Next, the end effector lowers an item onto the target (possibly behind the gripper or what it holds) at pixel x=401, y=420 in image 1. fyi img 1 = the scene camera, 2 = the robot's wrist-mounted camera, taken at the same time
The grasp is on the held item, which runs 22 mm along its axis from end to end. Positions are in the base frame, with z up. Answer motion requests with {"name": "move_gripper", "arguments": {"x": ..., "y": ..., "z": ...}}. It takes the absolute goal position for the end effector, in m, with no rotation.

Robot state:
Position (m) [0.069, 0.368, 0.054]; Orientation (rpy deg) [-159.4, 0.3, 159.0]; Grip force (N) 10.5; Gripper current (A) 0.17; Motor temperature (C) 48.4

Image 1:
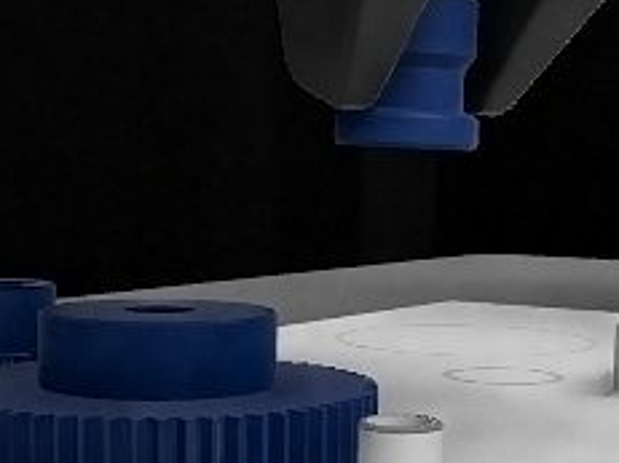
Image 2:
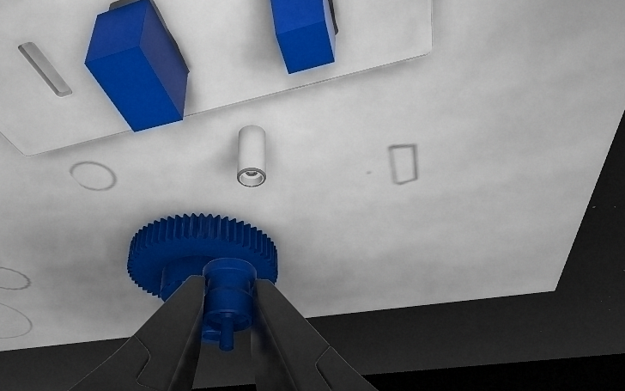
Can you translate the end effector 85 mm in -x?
{"name": "move_gripper", "arguments": {"x": -0.016, "y": 0.368, "z": 0.054}}

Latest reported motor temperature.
48.4 C
